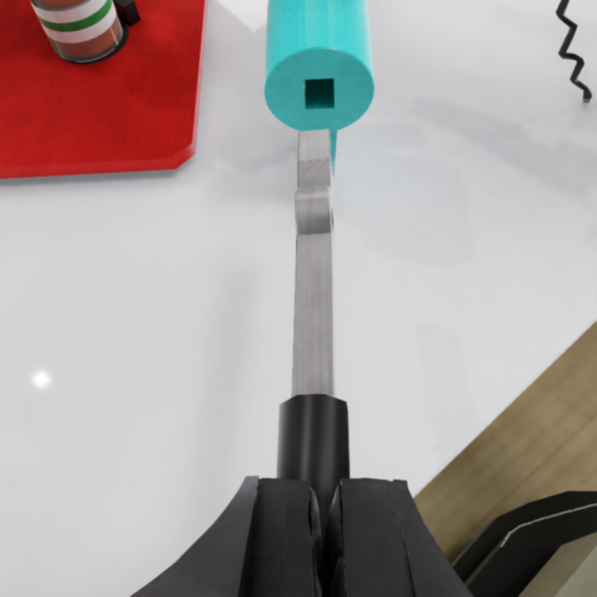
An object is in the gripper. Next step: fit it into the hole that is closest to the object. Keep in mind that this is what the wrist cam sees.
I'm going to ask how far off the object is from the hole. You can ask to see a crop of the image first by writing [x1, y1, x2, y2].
[120, 0, 430, 310]
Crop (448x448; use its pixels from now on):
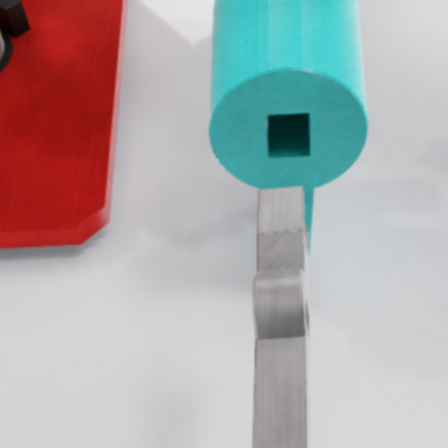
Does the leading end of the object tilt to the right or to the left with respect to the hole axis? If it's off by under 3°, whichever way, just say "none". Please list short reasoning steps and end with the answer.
Leading end at x=283, y=209
50 mm back along its center line: x=282, y=384
If it were straight, that would be at x=287, y=398
The difference has a component of 4.6 px to the left
At about 5.07 px/mm, that's 4.6 / 5.07 = 0.9 mm
Its tail end leans asin(0.9 / 50) = 1° that way, so its leading end points to the right
Final answer: none
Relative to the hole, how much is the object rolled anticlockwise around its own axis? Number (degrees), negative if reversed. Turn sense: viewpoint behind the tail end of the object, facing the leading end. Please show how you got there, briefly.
Across its leading end, its midline runs from x=262, y=211 to x=305, y=207
Matched to the hole, that would run from x=261, y=210 to x=305, y=209
So it's rolled about 4° anticlockwise
Final answer: 4
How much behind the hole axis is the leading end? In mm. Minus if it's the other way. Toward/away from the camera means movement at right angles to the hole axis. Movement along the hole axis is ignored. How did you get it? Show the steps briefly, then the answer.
Leading end at x=283, y=209, hole at x=288, y=136
Gap along the axis ≈ 32.5 mm
Pushed straight in, it lands at x=281, y=109
Its miss has a component of 26.9 px toward the viewer
Scale that way ≈ 3.16 px/mm
Offset = 26.9 / 3.16 = 8.5 mm
Final answer: -8.5
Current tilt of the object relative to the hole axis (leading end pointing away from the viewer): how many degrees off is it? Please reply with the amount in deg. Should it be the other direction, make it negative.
6
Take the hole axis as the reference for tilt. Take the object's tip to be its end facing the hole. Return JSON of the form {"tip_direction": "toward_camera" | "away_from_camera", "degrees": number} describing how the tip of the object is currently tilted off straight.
{"tip_direction": "away_from_camera", "degrees": 6}
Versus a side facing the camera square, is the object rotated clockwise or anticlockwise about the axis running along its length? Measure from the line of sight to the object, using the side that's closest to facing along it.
anticlockwise
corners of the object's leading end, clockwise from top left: x=258, y=189, x=303, y=185, x=308, y=229, x=265, y=233
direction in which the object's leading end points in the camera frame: [0.02, -0.82, 0.57]
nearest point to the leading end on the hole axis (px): x=290, y=234
